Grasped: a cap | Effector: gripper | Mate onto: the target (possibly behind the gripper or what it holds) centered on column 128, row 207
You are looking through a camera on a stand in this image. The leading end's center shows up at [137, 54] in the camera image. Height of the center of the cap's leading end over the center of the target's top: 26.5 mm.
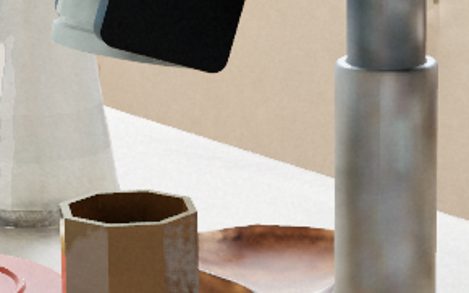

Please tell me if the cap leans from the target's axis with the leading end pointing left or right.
Left
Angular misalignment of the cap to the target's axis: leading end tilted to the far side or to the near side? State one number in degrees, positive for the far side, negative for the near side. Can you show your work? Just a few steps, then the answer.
If it were straight, the cap would be seen about 78° from end-on
It's seen about 85° from end-on
Its back end leans 85 - 78 = 7° to the far side, so its leading end points to the near side
Answer: -7
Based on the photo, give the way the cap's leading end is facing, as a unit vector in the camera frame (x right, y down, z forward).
[-0.16, 0.98, 0.15]
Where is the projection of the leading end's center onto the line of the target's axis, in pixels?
[124, 54]
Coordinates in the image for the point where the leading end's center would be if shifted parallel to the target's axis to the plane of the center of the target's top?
[140, 206]
